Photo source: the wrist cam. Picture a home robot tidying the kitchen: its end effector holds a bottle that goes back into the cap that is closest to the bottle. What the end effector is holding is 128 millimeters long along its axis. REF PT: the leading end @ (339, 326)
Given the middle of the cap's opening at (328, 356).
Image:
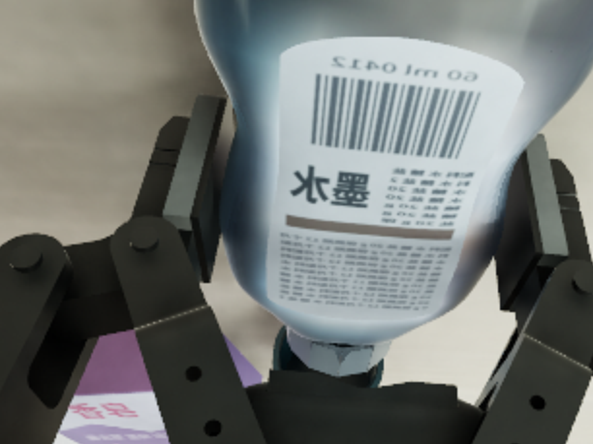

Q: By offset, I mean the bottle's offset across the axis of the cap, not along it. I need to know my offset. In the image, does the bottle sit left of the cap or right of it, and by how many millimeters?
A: Right of it, 2 mm
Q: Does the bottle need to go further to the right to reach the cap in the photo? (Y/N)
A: N
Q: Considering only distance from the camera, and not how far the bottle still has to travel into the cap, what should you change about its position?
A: Move it farther from the camera
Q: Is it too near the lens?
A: Yes
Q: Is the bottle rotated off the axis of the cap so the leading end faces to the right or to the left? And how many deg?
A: left, 1.1°
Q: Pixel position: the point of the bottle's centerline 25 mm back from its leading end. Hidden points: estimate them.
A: (348, 282)
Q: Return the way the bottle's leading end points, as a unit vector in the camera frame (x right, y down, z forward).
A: [-0.12, 0.54, 0.83]
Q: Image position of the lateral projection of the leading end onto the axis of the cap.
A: (333, 321)
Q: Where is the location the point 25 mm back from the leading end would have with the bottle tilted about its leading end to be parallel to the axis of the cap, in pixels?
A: (346, 280)
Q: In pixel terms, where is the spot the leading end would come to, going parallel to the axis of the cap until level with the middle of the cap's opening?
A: (334, 361)
